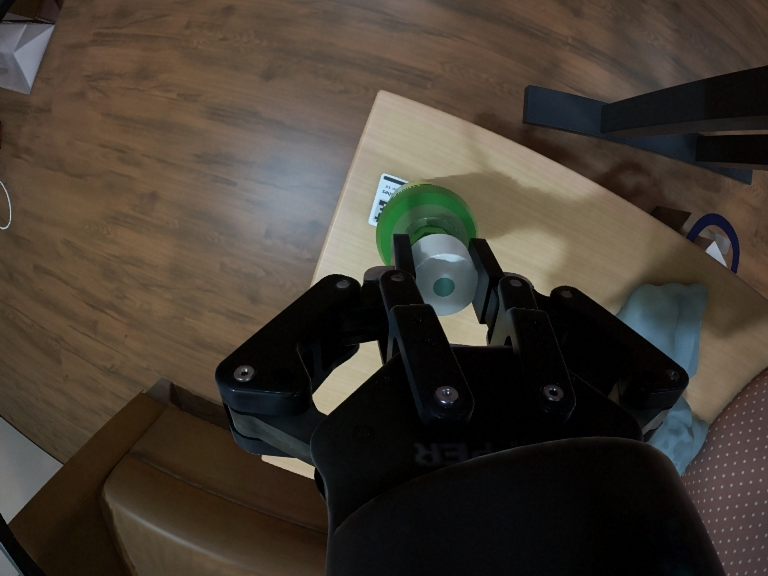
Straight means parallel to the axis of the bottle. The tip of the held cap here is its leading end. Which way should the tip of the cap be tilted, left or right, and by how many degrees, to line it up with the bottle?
Right, 3.9 degrees
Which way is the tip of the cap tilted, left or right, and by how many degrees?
Left, 3.9 degrees
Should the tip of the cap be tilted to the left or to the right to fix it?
The tip should be tilted to the right.
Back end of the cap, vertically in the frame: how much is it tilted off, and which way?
14.9°, down
